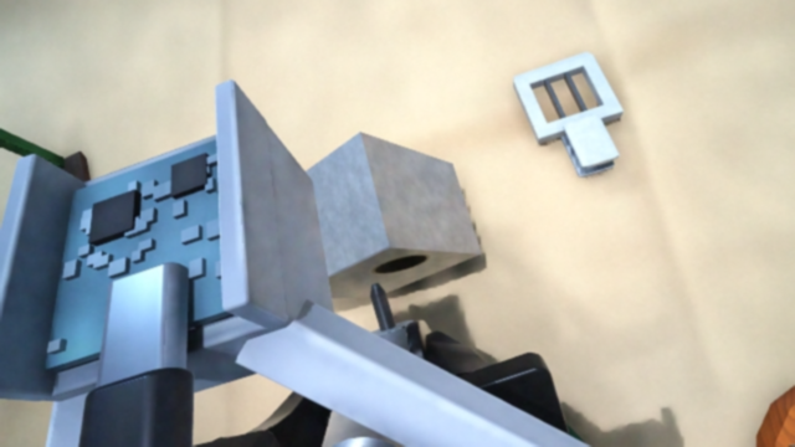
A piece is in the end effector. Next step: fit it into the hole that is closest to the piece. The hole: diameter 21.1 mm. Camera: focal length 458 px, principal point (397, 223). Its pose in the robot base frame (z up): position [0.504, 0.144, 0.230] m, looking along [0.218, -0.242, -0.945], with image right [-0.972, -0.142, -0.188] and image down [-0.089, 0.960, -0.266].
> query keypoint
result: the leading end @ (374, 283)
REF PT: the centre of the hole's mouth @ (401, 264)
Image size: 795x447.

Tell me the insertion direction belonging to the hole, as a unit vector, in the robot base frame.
[0.39, -0.92, 0.00]
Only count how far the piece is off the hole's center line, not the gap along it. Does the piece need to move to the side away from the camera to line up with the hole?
Yes
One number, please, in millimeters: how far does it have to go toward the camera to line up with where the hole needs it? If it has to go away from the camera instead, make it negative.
-4.7 mm
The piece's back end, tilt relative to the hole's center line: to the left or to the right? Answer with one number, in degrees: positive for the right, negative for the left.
3
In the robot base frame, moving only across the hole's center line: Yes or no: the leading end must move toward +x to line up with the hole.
No
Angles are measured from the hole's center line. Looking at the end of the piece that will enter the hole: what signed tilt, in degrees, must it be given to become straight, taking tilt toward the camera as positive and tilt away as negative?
-12°
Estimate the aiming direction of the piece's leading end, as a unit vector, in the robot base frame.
[0.39, -0.89, 0.22]
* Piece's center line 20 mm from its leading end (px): (390, 335)
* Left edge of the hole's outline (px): (374, 271)
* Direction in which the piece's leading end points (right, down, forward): [-0.30, -0.95, 0.10]
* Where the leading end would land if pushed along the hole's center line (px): (371, 269)
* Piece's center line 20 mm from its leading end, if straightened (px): (387, 336)
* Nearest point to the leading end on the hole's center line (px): (404, 278)
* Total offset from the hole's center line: 12.5 mm
